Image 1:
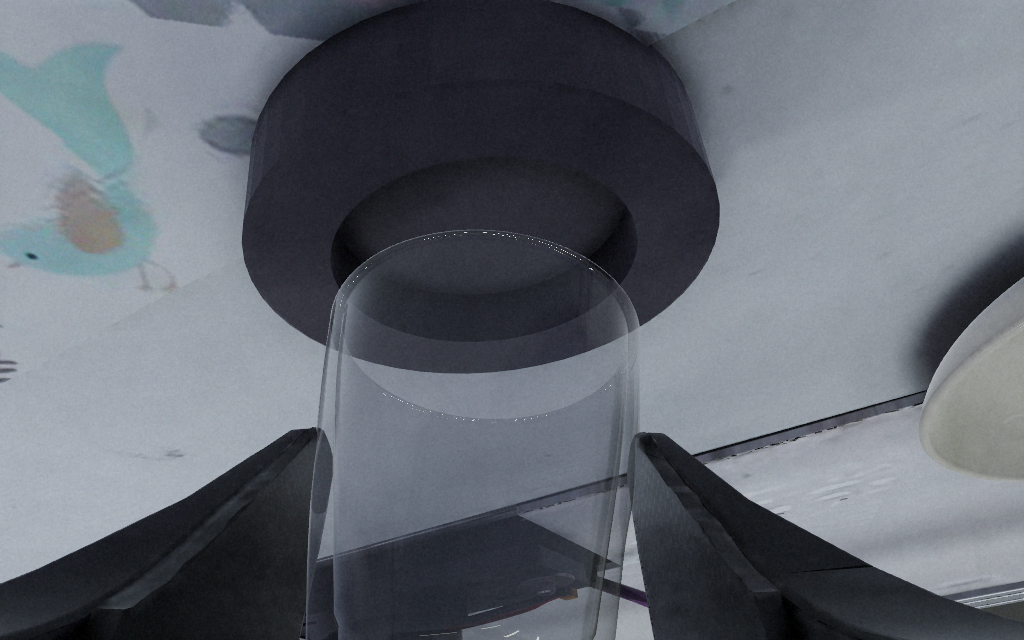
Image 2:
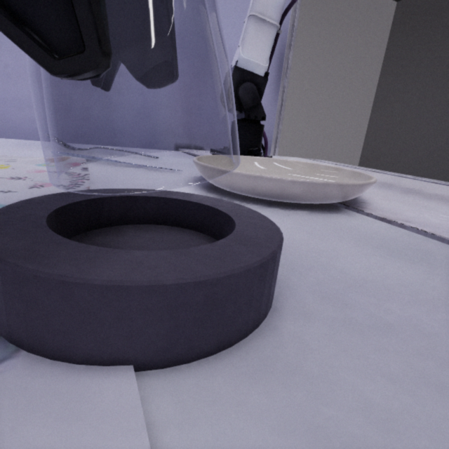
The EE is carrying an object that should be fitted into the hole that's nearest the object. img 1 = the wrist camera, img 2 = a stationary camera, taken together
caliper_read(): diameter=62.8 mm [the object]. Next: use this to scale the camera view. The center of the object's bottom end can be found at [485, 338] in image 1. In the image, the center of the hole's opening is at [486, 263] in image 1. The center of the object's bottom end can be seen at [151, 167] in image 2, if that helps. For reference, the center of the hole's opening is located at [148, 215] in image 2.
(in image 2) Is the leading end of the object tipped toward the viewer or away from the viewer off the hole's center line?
Away
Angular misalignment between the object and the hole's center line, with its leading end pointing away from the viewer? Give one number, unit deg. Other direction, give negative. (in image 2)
4
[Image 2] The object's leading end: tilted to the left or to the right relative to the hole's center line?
Right
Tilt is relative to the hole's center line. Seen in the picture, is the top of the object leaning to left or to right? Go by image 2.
left
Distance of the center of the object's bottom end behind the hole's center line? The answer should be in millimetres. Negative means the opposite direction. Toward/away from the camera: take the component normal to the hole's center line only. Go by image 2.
-2
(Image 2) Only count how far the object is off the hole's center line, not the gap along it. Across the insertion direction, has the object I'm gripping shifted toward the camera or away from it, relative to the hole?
It has shifted toward the camera.
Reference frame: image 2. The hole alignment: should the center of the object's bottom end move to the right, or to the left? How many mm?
0 mm
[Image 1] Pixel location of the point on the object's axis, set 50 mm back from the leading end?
[469, 573]
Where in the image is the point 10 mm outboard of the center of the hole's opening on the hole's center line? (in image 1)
[489, 302]
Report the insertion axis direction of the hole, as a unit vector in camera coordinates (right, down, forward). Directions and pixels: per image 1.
[-0.09, -0.84, 0.53]
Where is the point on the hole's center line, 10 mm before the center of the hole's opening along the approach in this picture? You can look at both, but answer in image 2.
[149, 189]
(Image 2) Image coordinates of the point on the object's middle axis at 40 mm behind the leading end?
[130, 33]
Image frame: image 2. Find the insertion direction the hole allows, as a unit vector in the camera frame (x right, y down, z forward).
[-0.10, 0.95, 0.30]
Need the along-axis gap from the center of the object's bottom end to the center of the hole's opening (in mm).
18 mm
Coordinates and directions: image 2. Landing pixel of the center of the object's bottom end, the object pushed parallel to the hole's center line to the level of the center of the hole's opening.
[149, 217]
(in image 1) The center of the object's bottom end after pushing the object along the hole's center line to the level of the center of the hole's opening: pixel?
[479, 266]
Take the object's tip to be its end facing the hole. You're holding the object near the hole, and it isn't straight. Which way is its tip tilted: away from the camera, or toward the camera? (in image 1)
away
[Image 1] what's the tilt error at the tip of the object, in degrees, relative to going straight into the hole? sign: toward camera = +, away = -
-8°
